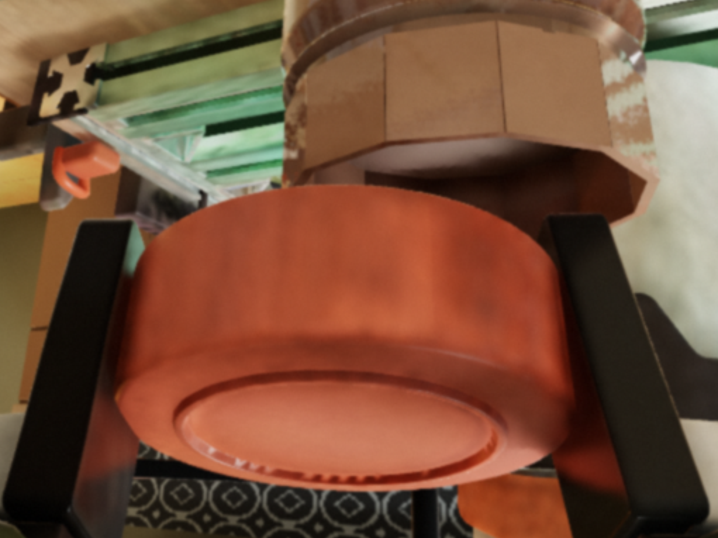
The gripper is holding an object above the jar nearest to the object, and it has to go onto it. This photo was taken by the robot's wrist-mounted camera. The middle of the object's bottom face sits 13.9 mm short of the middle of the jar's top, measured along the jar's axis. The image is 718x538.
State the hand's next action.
Swing the object's back end 15.0 degrees further from the camera, pivoting on its leading end. Shift the object 17 mm to the right. Then slide it straight on.

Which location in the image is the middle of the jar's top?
[460, 207]

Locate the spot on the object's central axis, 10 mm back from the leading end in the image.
[340, 376]

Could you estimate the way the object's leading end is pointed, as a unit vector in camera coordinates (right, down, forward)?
[0.06, -0.79, 0.61]

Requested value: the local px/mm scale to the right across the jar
7.3

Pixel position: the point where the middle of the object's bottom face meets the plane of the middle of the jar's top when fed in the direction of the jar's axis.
[342, 208]

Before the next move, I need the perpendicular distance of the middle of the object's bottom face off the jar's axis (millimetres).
17 mm

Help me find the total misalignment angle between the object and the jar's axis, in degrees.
15.0 degrees
